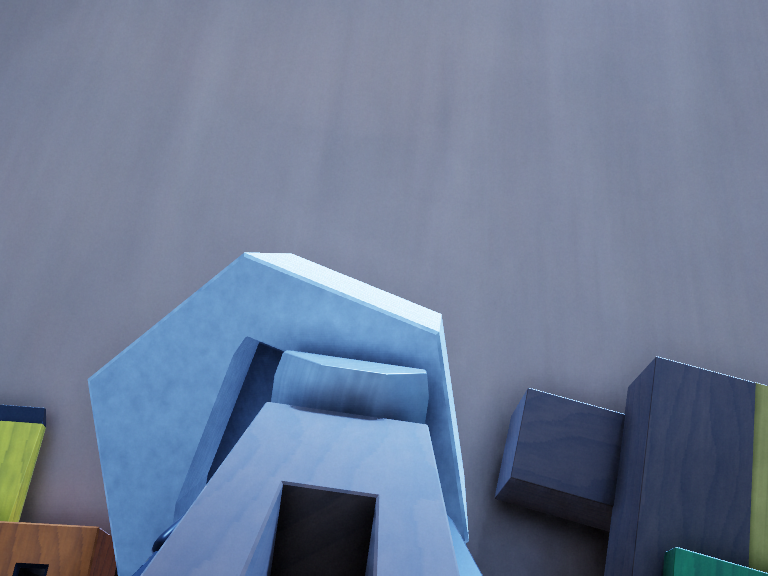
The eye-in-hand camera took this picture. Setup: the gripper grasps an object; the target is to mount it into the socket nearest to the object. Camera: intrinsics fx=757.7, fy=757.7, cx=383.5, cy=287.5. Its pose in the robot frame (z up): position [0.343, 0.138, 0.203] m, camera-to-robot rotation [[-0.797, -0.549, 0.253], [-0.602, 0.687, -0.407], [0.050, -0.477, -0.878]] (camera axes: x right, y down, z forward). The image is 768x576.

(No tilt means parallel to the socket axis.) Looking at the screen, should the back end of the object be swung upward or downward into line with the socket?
upward
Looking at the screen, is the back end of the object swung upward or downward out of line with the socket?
downward
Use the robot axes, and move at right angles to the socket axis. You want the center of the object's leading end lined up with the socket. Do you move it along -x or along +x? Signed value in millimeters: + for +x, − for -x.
9.8
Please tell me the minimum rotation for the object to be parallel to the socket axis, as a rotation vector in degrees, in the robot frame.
[-1, 4, -3]
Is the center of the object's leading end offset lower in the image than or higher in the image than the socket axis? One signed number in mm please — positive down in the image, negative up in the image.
-0.7
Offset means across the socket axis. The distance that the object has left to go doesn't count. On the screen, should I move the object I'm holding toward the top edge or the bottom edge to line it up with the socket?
bottom
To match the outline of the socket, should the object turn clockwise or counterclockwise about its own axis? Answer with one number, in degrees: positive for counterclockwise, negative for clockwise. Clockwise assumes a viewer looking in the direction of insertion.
-14
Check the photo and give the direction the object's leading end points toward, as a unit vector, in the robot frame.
[0.29, -0.46, -0.84]
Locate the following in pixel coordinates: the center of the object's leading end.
(341, 460)
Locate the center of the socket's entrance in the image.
(274, 459)
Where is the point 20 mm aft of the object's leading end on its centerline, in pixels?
(333, 500)
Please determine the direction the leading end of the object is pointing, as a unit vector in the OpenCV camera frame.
[0.00, -0.07, 1.00]
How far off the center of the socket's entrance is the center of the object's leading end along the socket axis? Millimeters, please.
2.3 mm
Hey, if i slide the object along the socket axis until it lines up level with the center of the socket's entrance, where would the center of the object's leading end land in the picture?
(343, 457)
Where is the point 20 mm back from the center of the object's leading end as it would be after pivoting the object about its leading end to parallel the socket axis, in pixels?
(322, 496)
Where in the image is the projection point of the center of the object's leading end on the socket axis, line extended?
(271, 463)
